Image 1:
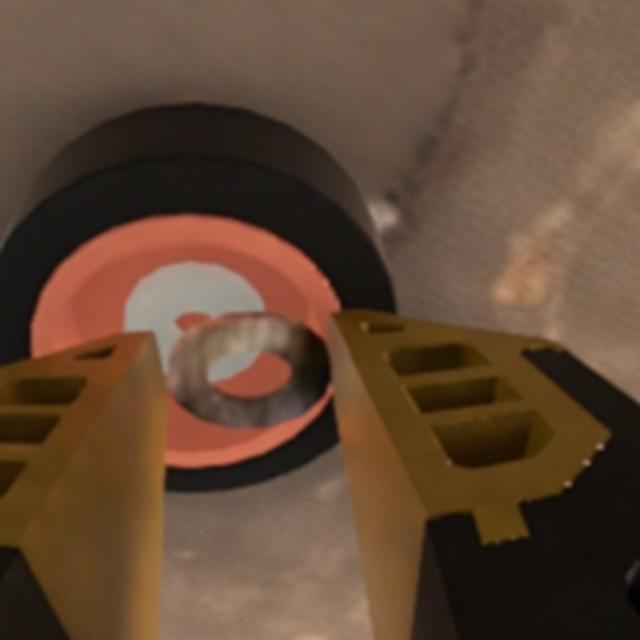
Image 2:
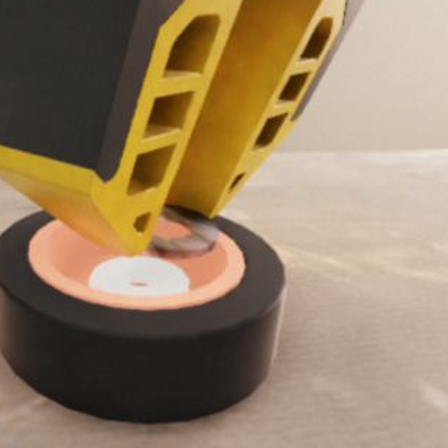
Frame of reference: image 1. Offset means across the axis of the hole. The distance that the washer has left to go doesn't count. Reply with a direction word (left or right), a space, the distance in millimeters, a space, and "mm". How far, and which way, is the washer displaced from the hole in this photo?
right 9.6 mm
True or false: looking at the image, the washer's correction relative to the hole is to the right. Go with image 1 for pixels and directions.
False
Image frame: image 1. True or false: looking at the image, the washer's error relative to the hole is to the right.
True
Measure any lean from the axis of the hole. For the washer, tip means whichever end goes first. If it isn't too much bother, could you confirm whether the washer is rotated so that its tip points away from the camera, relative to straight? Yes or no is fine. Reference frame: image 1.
No
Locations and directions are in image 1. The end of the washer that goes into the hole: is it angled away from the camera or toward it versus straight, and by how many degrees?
Toward the camera, 4.8°
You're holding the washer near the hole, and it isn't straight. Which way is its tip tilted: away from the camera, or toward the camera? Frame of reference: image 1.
toward
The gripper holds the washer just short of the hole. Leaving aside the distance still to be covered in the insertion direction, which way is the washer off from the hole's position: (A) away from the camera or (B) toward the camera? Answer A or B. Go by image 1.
A
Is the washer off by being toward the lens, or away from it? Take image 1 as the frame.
Away from the lens, 0.7 mm.
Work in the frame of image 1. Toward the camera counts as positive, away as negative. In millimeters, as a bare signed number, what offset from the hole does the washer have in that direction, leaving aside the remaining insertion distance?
-0.7
